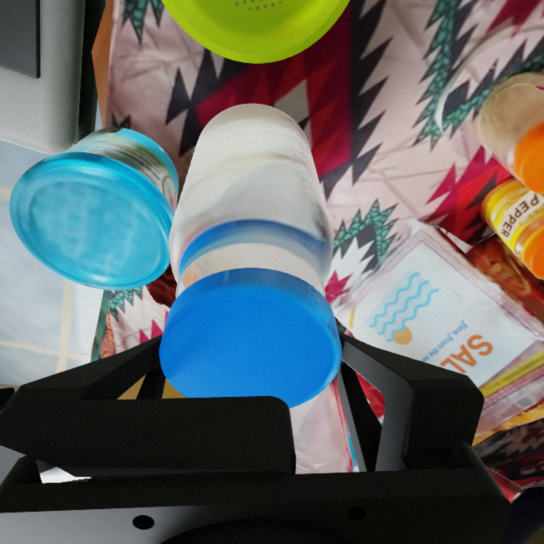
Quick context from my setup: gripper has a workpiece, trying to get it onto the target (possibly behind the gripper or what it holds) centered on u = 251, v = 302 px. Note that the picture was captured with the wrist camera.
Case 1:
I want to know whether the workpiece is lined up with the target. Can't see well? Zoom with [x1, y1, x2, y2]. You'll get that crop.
[100, 160, 370, 430]
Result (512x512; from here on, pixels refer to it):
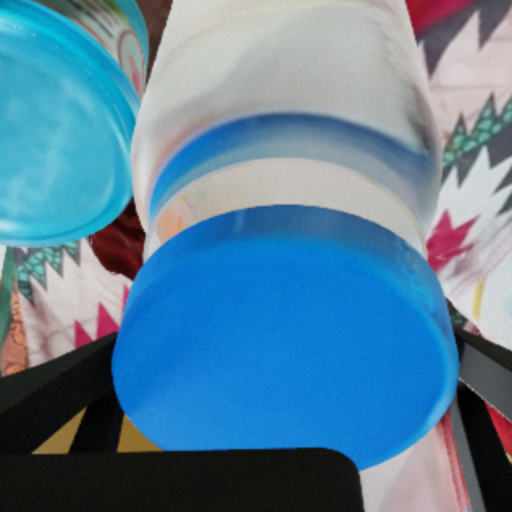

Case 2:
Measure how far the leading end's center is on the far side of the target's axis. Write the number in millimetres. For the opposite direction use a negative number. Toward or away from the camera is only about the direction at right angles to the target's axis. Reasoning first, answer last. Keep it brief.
Leading end at [287, 330], target at [286, 271]
Gap along the axis ≈ 14.8 mm
Pushed straight on, it lands at [288, 286]
Its miss has a component of 15.1 px farther from the camera
Scale that way ≈ 2.7 px/mm
Offset = 15.1 / 2.7 = 5.6 mm
Final answer: +5.6

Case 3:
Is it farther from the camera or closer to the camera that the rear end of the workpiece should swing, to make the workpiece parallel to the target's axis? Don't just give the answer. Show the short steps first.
Leading end at [287, 330]
10 mm back along its center line: [287, 362]
If it were straight, that would be at [287, 363]
The difference has a component of 1.1 px closer to the camera
At about 2.65 px/mm, that's 1.1 / 2.65 = 0.4 mm
Its rear end leans asin(0.4 / 10) = 2° that way, so its leading end points farther from the camera
Final answer: Farther

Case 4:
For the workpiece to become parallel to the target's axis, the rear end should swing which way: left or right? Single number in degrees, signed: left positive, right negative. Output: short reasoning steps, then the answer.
Leading end at [287, 330]
10 mm back along its center line: [287, 362]
If it were straight, that would be at [287, 363]
The difference has a component of 0.1 px right
At about 4.28 px/mm, that's 0.1 / 4.28 = 0.0 mm
Its rear end leans asin(0.0 / 10) = 0° that way
Final answer: 0

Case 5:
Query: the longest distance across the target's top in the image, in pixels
286 px

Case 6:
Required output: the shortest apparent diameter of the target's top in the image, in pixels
201 px

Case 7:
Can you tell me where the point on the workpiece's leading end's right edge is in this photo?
[445, 330]

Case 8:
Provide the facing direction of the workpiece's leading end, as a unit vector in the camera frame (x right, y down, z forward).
[-0.03, -0.62, 0.79]

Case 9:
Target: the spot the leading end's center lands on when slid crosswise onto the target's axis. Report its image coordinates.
[285, 314]
